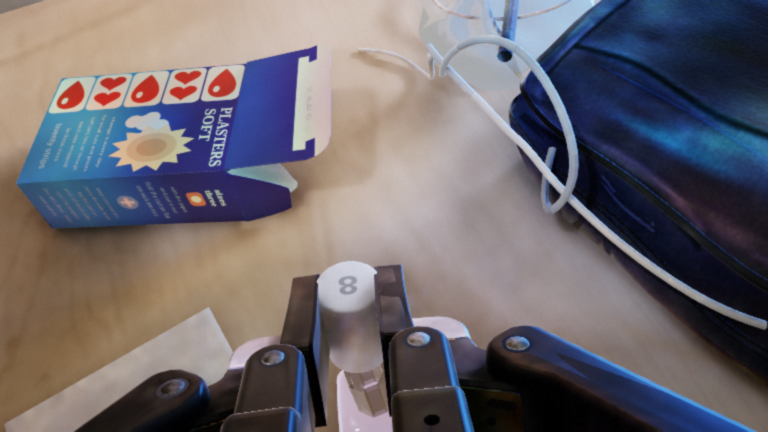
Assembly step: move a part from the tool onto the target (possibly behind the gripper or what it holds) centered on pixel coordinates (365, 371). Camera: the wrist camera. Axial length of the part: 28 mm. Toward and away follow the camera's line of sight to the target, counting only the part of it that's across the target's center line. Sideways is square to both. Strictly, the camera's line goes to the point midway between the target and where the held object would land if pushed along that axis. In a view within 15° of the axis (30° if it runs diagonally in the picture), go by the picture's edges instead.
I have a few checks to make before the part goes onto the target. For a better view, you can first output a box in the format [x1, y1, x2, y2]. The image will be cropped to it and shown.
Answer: [280, 250, 430, 400]
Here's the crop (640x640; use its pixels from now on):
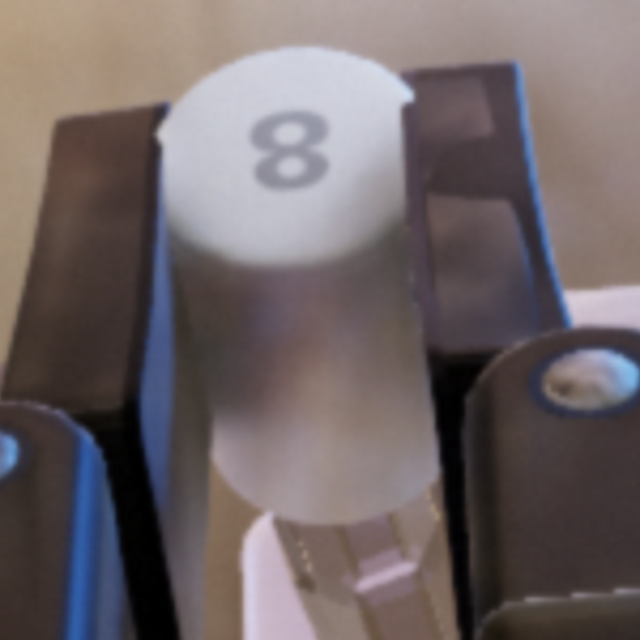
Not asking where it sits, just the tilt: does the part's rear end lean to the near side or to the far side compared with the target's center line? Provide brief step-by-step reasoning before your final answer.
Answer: Leading end at (336, 409)
20 mm back along its center line: (303, 227)
If it were straight, that would be at (290, 281)
The difference has a component of 48.4 px to the far side
At about 14.56 px/mm, that's 48.4 / 14.56 = 3.3 mm
Its rear end leans asin(3.3 / 20) = 9° that way, so its leading end points to the near side
So: far side
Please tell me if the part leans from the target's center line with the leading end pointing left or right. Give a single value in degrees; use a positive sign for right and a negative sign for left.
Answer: -6
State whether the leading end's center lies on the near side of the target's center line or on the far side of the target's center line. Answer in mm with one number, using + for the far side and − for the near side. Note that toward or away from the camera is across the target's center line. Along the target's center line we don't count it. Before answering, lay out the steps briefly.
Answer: Leading end at (336, 409), target at (364, 518)
Gap along the axis ≈ 15.8 mm
Pushed straight on, it lands at (367, 495)
Its miss has a component of 19.7 px to the far side
Scale that way ≈ 13.21 px/mm
Offset = 19.7 / 13.21 = 1.5 mm
So: 1.5
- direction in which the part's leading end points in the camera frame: [0.07, 0.71, 0.70]
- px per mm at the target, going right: 14.0
